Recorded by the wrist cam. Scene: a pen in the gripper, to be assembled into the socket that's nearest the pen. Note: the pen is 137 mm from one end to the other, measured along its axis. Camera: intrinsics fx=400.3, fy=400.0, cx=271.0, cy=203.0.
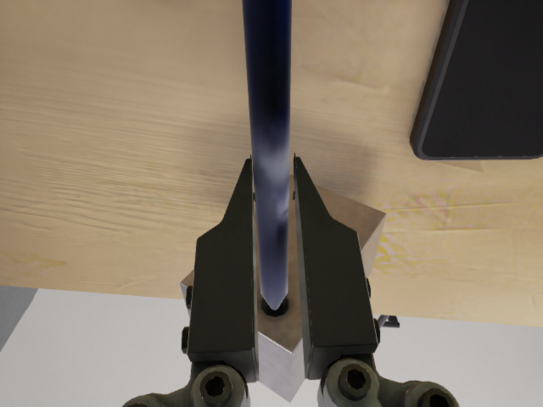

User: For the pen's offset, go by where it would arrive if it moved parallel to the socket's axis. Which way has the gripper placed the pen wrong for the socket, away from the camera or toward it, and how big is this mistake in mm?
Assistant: Toward the camera, 5.5 mm.
